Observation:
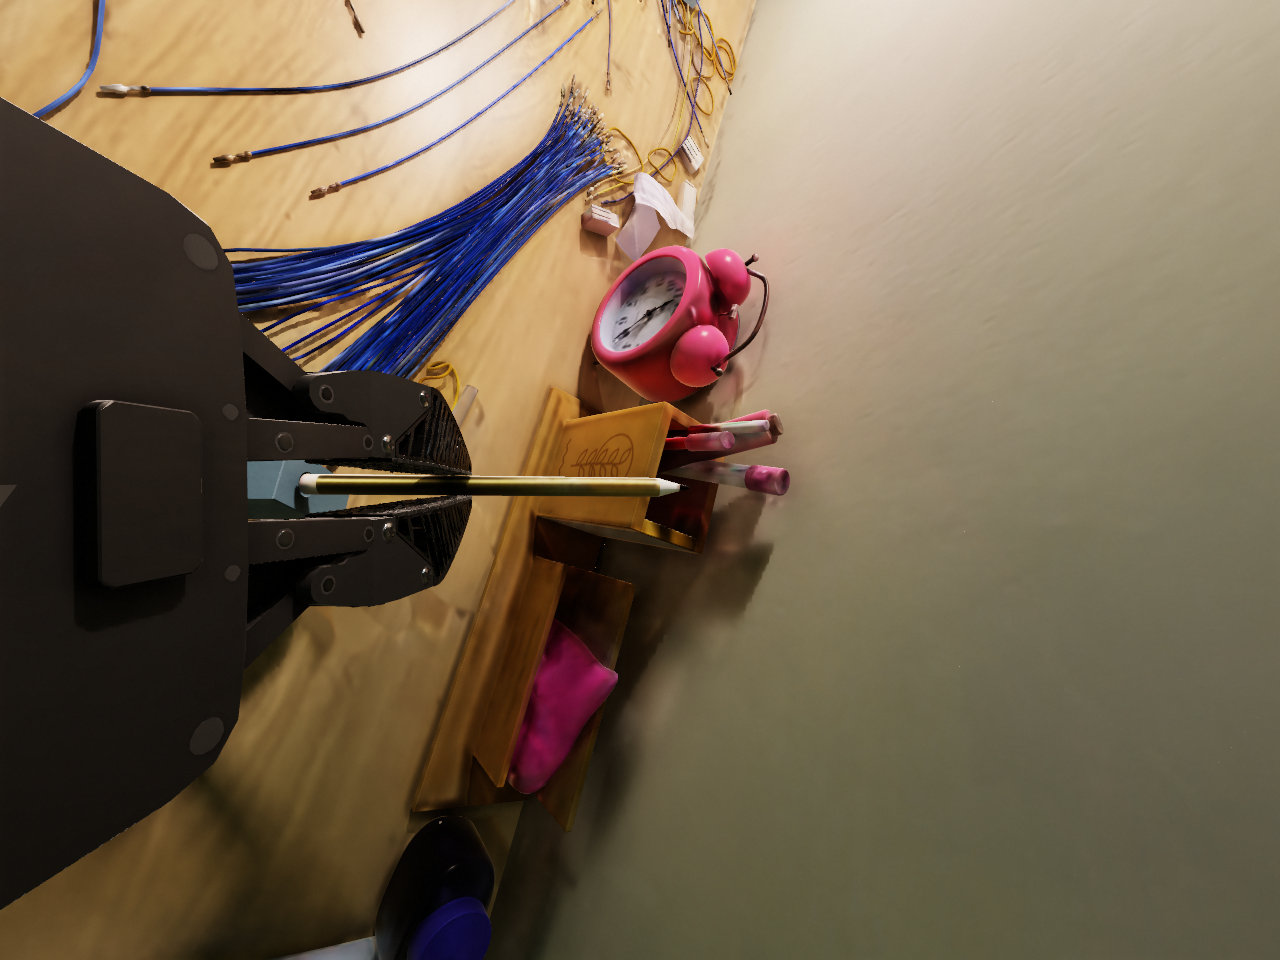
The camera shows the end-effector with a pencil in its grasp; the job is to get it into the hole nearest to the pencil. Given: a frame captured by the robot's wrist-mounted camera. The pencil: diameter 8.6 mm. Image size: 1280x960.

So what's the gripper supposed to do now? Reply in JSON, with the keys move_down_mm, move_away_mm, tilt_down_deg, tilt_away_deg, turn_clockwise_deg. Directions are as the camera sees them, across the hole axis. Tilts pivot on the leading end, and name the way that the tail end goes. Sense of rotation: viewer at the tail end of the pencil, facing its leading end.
{"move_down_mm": 0.1, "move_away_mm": 5.2, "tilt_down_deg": 0, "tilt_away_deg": -1, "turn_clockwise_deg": 0}
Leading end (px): [303, 484]
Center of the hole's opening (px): [306, 484]
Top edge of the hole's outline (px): [307, 471]
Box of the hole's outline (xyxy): [298, 471, 314, 497]
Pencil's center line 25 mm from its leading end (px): [367, 484]
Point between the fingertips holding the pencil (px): [461, 485]
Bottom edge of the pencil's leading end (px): [303, 494]
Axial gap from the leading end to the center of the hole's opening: 2 mm
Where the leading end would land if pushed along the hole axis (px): [298, 484]
